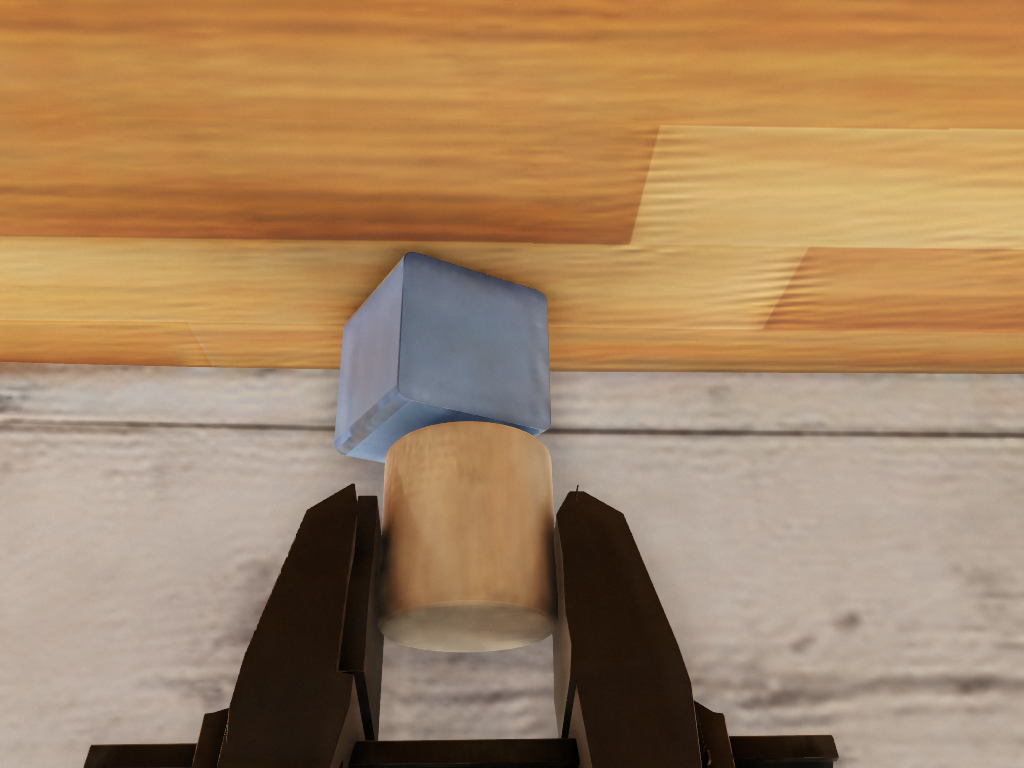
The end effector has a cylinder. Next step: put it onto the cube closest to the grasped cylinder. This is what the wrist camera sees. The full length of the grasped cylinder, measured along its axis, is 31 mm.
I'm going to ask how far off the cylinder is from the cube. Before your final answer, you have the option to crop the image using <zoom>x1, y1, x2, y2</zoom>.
<zoom>190, 290, 660, 760</zoom>
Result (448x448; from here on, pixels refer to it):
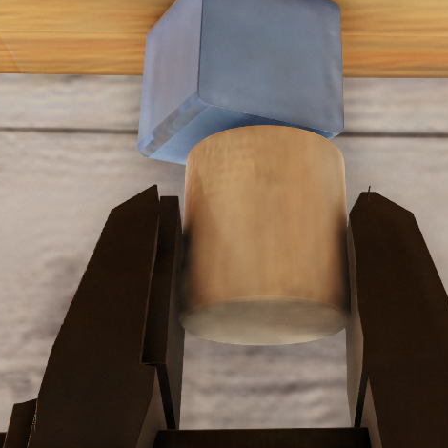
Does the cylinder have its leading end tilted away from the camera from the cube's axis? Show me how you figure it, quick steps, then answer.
If it were straight, the cylinder would be seen about 69° from end-on
It's seen about 64° from end-on
Its rear end leans 69 - 64 = 5° towards the camera, so its leading end points away from the camera
Final answer: yes
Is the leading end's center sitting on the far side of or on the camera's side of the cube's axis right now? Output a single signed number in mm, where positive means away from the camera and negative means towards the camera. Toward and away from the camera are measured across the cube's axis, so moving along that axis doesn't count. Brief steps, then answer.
Leading end at (265, 159), cube at (238, 146)
Gap along the axis ≈ 4.3 mm
Pushed straight on, it lands at (265, 137)
Its miss has a component of 9.0 px towards the camera
Scale that way ≈ 2.01 px/mm
Offset = 9.0 / 2.01 = 4.5 mm
Final answer: -4.5
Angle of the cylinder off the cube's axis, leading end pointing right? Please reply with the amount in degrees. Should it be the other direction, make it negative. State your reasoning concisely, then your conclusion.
Leading end at (265, 159)
30 mm back along its center line: (265, 322)
If it were straight, that would be at (262, 325)
The difference has a component of 2.3 px right
At about 5.97 px/mm, that's 2.3 / 5.97 = 0.4 mm
Its rear end leans asin(0.4 / 30) = 1° that way, so its leading end points left
Final answer: -1
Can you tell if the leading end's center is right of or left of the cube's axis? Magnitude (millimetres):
right, 5.2 mm
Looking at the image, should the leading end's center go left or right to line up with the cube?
left
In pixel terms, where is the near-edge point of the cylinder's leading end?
(267, 122)
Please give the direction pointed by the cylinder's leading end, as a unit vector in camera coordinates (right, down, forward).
[-0.02, -0.86, 0.50]
